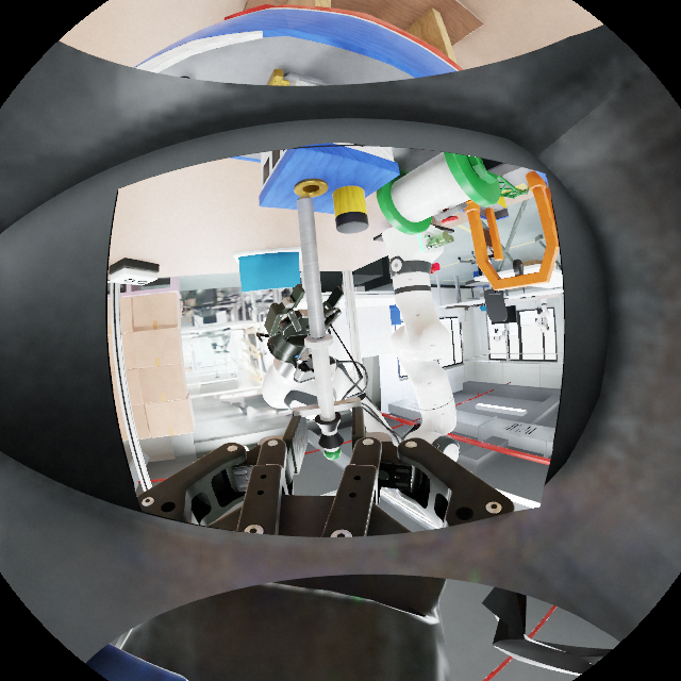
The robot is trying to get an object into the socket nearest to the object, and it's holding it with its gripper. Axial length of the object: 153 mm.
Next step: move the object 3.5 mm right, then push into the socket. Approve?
No. Tilt the object's back end 16 deg closer to the camera, pivoting on its leading end. Then make that move, and push it straight in.
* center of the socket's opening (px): (311, 190)
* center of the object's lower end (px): (304, 196)
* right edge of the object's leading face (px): (312, 195)
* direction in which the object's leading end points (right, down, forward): [-0.08, -0.95, -0.30]
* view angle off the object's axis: 78 deg
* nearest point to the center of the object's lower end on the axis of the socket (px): (311, 196)
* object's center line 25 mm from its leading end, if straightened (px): (308, 243)
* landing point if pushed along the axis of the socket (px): (304, 190)
